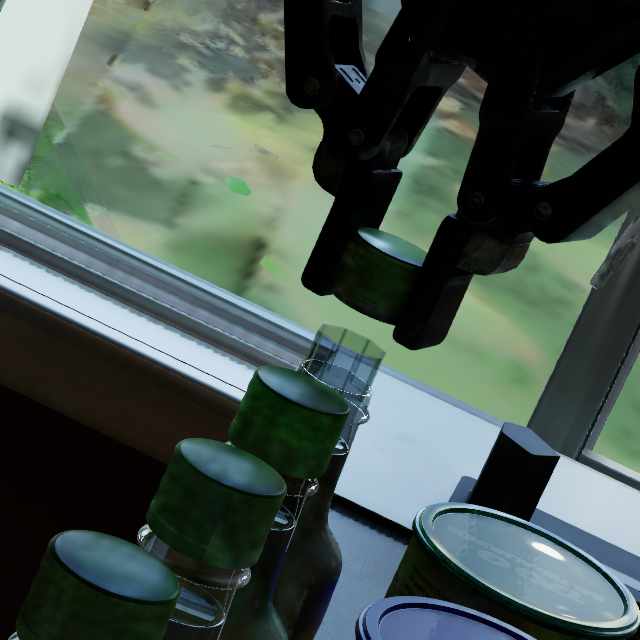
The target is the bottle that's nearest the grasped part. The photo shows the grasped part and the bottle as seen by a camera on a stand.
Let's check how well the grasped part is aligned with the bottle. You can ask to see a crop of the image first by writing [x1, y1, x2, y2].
[290, 240, 450, 400]
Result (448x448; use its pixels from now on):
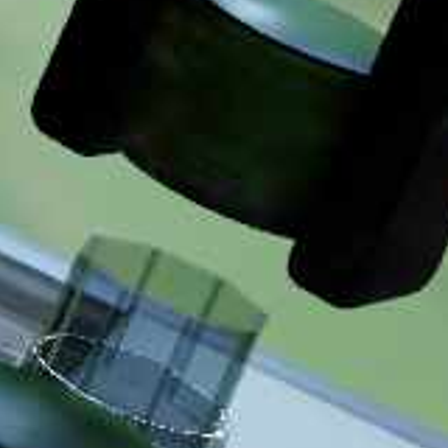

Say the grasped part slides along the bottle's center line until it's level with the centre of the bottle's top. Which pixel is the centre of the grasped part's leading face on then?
[184, 282]

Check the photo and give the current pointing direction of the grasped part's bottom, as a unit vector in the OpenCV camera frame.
[-0.39, 0.88, 0.27]

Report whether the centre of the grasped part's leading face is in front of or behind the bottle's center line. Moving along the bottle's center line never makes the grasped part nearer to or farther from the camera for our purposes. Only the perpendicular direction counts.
behind

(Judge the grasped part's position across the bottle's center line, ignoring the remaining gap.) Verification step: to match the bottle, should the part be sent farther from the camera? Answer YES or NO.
NO

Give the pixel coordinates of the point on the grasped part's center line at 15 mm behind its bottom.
[290, 45]

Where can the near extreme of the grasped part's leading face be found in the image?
[214, 213]

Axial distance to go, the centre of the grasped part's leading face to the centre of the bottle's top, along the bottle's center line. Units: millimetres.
11.1 mm

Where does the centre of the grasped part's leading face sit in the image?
[228, 182]

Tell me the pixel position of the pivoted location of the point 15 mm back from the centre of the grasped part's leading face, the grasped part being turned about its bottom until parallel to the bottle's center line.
[289, 44]

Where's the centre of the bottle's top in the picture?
[174, 283]
